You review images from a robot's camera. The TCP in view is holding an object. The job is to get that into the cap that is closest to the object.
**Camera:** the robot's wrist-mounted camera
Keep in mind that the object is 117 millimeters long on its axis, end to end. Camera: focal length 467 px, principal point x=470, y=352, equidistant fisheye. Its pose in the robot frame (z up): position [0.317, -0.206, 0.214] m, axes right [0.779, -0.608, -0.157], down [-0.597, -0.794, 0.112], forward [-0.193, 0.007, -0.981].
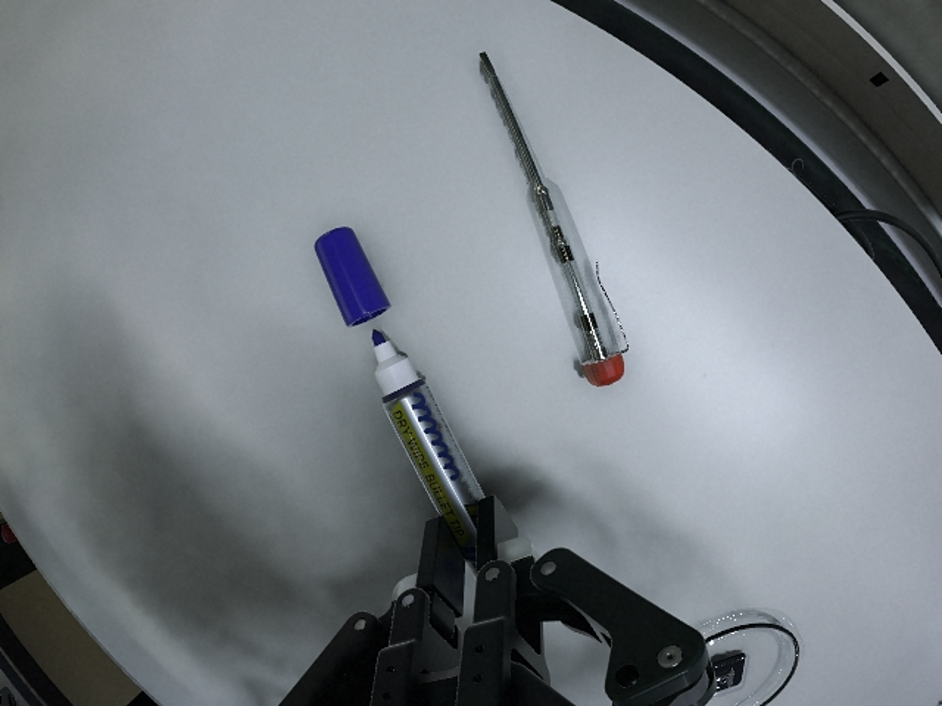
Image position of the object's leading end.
x=373, y=328
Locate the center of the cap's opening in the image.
x=369, y=317
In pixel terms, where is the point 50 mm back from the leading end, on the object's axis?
x=430, y=445
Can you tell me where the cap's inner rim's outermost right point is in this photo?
x=387, y=308
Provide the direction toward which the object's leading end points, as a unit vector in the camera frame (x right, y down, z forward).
[-0.43, -0.90, -0.03]
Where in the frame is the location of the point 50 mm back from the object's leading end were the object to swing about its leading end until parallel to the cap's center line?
x=431, y=445
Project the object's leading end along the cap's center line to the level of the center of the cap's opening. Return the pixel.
x=368, y=317
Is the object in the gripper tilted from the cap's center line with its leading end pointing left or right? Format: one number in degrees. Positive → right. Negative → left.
0
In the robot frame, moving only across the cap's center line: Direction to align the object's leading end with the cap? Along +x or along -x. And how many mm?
0 mm
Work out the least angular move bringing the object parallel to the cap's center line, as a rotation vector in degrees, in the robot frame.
[0, 0, 0]
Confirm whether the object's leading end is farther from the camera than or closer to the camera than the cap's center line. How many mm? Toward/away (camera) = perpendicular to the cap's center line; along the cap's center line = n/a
Can't tell exactly from this view: somewhere between 11 mm closer and 7 mm farther. A closer look or another angle would help.
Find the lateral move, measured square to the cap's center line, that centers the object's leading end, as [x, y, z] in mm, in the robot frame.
[-0.1, 0.0, -1.7]
